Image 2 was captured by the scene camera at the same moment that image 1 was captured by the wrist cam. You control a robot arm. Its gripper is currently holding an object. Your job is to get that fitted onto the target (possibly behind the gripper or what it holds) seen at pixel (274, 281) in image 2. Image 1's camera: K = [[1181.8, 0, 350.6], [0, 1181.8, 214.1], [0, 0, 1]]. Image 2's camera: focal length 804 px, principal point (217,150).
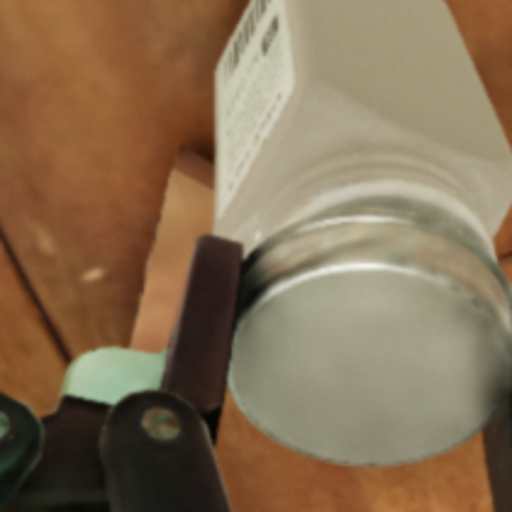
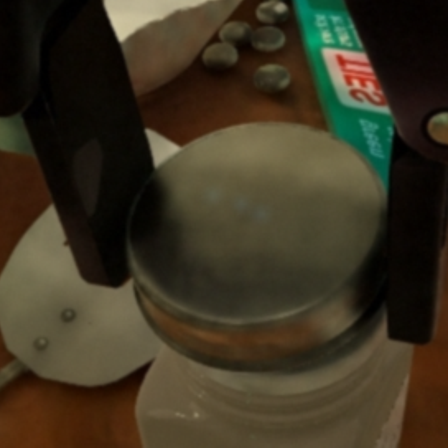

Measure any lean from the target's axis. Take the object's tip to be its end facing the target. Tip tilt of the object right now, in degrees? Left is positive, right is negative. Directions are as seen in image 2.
-6°
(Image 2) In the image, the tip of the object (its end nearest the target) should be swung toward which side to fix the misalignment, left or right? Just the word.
left
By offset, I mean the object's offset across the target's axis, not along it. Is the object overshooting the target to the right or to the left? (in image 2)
left
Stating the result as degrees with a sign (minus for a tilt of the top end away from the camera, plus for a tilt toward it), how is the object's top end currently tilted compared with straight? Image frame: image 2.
+7°
